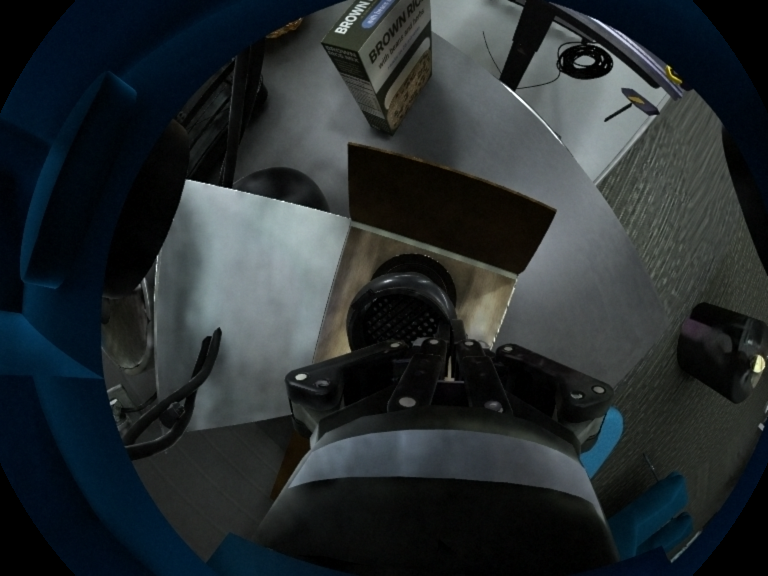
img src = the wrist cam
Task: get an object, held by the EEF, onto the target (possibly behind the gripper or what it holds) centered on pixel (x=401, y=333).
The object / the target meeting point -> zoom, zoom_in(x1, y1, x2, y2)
zoom_in(310, 220, 530, 440)
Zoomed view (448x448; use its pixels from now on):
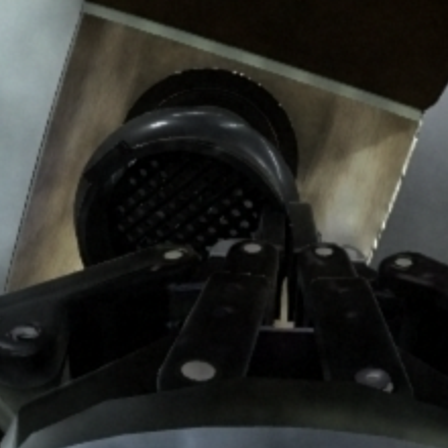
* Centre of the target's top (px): (186, 230)
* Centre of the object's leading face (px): (192, 224)
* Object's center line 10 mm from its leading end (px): (183, 237)
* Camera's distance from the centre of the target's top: 21.0 cm
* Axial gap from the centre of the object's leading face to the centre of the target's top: 11.9 mm
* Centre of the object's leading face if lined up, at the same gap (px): (182, 241)
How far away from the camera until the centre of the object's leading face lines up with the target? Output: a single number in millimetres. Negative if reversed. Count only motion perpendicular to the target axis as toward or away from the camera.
6.5
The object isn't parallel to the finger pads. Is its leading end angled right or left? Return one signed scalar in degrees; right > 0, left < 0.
8
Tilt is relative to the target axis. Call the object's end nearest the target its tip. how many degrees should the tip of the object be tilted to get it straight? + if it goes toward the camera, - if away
-10°
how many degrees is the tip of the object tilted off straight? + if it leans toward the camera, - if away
+10°
